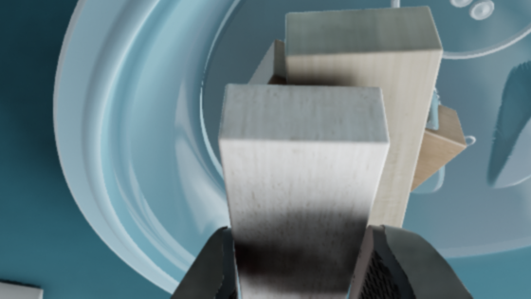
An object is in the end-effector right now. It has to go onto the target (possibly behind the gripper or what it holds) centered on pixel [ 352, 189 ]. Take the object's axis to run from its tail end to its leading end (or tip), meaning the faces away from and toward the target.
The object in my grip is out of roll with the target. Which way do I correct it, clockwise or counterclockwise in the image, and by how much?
Counterclockwise, by 4°.
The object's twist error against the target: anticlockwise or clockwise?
The twist error is clockwise.
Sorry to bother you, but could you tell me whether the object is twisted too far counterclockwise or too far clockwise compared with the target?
Clockwise
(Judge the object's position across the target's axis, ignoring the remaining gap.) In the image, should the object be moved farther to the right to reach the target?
Yes
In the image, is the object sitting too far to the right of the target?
No
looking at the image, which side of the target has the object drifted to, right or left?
left
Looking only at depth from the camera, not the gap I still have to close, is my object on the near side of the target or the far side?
It's on the far side.
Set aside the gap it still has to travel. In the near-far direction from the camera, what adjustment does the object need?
Move it nearer the camera.
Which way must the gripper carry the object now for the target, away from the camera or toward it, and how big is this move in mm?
Toward the camera, 3.0 mm.
